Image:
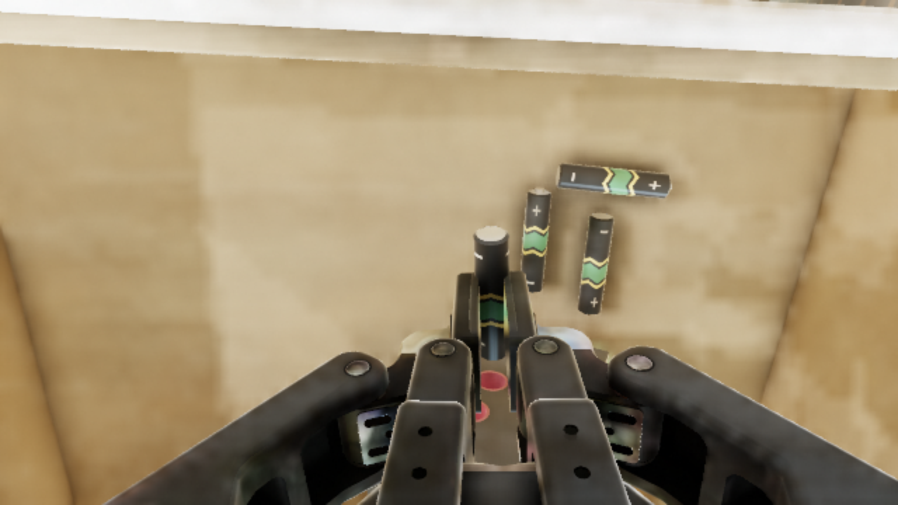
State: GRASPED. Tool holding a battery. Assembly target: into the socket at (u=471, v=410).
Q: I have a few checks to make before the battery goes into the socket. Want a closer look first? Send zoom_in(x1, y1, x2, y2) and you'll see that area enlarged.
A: zoom_in(340, 220, 620, 500)
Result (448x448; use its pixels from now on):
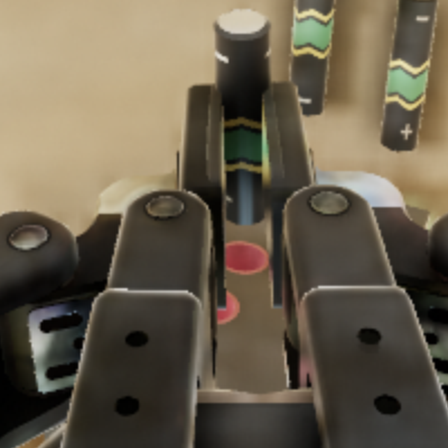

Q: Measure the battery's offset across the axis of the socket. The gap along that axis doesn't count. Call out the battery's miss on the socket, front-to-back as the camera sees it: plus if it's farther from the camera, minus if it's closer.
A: -5 mm

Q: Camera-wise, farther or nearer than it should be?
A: Nearer

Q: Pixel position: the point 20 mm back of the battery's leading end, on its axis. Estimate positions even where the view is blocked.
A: (243, 132)

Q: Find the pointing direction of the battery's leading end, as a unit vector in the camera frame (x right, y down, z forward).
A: [0.05, 0.84, 0.54]

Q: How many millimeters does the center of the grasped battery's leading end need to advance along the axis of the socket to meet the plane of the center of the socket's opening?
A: 26 mm

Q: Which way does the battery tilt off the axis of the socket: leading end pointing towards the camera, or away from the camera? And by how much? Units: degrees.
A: 11 degrees away

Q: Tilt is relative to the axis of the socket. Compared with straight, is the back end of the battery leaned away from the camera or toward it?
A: Toward the camera

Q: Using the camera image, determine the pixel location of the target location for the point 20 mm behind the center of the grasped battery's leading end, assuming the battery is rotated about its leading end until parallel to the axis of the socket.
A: (252, 122)

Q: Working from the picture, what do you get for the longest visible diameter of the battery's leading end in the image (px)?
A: 44

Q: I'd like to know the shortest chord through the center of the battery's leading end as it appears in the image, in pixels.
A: 30

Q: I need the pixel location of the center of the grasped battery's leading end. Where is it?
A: (245, 215)

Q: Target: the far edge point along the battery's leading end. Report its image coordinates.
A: (245, 200)

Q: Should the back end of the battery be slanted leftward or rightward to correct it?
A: It should be slanted rightward.

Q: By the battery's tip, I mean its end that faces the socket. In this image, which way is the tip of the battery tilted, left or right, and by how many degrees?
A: Right, 4 degrees

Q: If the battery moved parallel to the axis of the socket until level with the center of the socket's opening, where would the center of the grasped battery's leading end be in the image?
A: (236, 324)

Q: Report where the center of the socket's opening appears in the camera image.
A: (209, 305)

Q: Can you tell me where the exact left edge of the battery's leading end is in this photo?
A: (223, 214)

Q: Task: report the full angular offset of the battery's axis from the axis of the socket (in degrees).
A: 12
